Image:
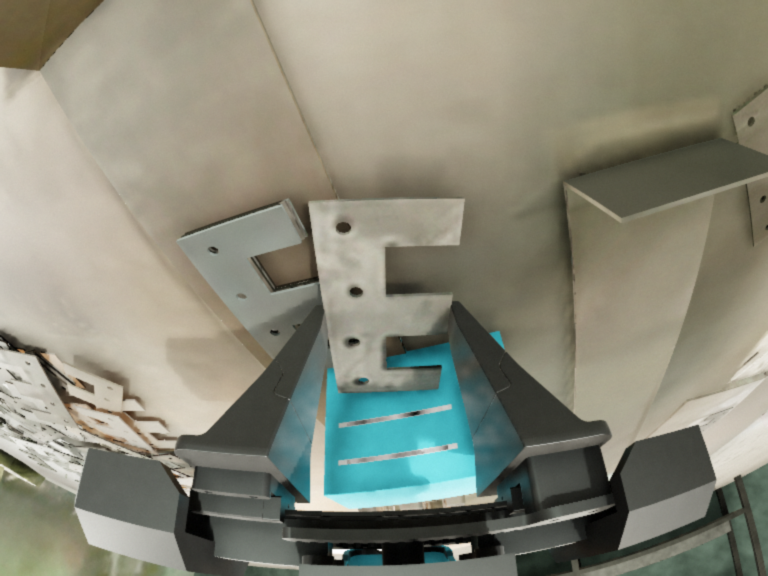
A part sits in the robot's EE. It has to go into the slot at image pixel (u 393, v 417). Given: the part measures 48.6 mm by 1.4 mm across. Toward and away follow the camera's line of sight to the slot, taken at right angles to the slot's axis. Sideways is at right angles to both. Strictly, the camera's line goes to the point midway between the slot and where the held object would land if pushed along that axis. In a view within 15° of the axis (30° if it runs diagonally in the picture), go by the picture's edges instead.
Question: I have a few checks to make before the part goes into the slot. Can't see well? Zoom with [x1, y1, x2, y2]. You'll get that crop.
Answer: [100, 120, 470, 490]
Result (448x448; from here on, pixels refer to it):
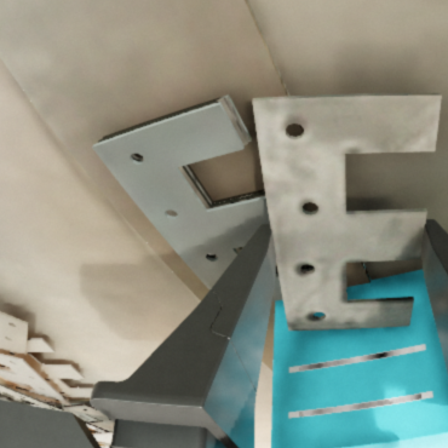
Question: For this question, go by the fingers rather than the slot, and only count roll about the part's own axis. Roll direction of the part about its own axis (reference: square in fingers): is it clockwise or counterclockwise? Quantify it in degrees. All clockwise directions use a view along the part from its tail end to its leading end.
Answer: counterclockwise, 1°
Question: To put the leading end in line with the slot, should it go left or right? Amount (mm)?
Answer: left, 5 mm
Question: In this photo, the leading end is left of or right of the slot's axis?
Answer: right
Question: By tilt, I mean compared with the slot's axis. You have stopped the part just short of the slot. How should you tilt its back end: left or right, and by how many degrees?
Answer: Left, 17°
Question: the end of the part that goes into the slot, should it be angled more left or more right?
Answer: right
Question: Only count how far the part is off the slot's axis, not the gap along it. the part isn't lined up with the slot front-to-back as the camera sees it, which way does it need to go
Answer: forward, toward the camera
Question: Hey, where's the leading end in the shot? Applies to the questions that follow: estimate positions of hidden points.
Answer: (349, 327)
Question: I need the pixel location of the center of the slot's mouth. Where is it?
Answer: (355, 359)
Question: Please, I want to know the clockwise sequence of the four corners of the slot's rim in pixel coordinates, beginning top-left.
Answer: (298, 366), (414, 346), (415, 351), (298, 371)
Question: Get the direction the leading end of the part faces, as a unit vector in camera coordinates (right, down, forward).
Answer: [0.01, 0.76, 0.65]
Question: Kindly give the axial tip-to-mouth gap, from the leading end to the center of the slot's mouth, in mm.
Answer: 11 mm
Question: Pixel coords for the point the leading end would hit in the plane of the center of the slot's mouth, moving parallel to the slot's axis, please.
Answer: (356, 339)
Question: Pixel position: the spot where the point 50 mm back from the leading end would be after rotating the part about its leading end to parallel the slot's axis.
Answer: (306, 256)
